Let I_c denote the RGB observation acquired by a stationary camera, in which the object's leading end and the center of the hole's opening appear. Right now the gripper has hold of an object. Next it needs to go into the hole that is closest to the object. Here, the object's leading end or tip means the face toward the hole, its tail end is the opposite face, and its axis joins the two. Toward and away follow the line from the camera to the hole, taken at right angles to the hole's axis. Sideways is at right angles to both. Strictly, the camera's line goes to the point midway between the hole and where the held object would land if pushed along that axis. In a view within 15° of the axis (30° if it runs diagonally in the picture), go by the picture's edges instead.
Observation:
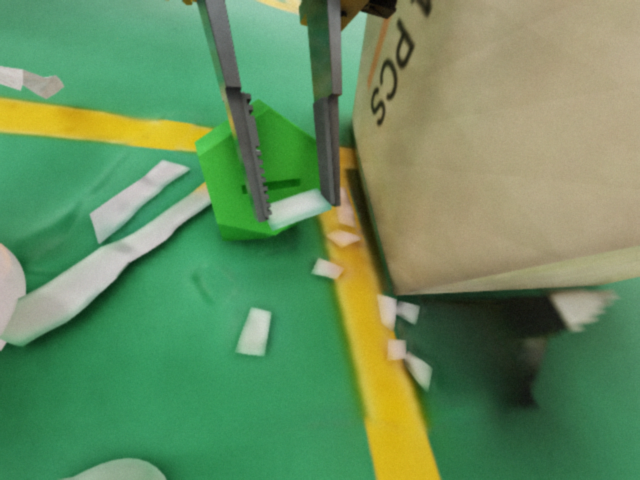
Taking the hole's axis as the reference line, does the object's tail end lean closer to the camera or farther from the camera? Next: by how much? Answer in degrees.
1° farther
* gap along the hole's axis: 22 mm
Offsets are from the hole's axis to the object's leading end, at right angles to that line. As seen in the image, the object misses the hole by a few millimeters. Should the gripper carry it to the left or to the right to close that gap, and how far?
To the left, 4 mm
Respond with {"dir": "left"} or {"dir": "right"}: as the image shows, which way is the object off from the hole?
{"dir": "right"}
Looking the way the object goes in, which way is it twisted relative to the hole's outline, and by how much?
Counterclockwise, 9°
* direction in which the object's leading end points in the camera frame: [-0.47, -0.65, 0.60]
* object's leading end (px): [290, 198]
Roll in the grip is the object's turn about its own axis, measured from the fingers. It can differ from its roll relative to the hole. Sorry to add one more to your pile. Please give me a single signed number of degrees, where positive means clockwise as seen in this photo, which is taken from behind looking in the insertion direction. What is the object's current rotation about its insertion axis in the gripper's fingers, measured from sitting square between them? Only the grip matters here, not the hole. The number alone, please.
-9
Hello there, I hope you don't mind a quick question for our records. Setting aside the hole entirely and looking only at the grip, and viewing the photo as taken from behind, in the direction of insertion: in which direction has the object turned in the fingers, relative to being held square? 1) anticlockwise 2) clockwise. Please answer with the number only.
1
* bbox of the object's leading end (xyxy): [260, 187, 317, 209]
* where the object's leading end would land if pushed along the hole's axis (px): [278, 182]
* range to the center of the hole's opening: 14.6 cm
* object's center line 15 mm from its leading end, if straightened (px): [300, 211]
